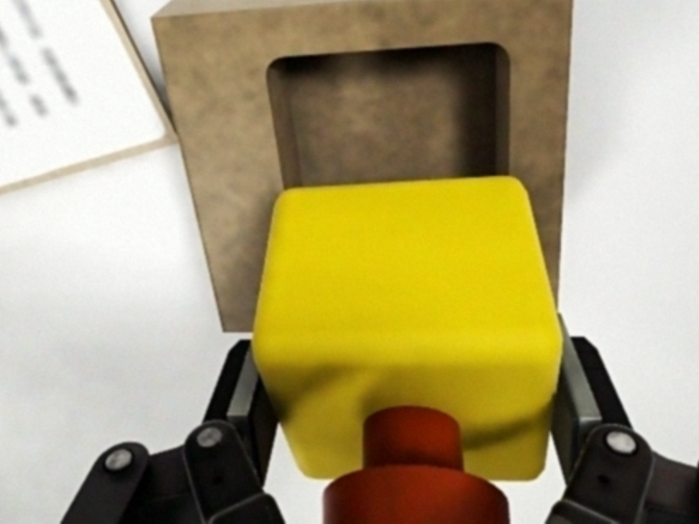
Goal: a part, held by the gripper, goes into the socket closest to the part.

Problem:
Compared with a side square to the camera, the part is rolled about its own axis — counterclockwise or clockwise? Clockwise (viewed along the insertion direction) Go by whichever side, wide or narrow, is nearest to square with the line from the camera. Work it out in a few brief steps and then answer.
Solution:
Across its leading end, its midline runs from (301, 257) to (511, 248)
Square to the camera, that would run from (301, 254) to (511, 251)
So it's rolled about 3° counterclockwise
Final answer: counterclockwise
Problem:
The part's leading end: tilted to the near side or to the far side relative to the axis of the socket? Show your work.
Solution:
If it were straight, the part would be seen about 37° from end-on
It's seen about 51° from end-on
Its tail end leans 51 - 37 = 14° to the far side, so its leading end points to the near side
Final answer: near side
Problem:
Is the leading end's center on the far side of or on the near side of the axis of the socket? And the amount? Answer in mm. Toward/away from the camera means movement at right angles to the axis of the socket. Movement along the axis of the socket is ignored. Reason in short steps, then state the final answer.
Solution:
Leading end at (404, 252), socket at (391, 157)
Gap along the axis ≈ 10.2 mm
Pushed straight in, it lands at (404, 233)
Its miss has a component of 75.4 px to the far side
Scale that way ≈ 2.68 px/mm
Offset = 75.4 / 2.68 = 28.1 mm
Final answer: far side, 28.1 mm
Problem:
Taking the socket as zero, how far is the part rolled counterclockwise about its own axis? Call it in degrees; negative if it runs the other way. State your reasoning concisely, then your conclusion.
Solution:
Across its leading end, its midline runs from (301, 257) to (511, 248)
Matched to the socket, that would run from (301, 256) to (511, 249)
So it's rolled about 1° counterclockwise
Final answer: 1
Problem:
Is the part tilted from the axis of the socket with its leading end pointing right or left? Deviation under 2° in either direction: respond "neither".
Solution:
neither
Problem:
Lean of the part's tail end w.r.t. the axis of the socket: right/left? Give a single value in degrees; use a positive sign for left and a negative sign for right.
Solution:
-2
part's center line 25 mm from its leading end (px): (407, 323)
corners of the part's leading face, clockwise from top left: (282, 185), (515, 171), (508, 310), (317, 316)
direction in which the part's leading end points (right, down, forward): [0.07, -0.63, 0.77]
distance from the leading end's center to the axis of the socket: 28.5 mm
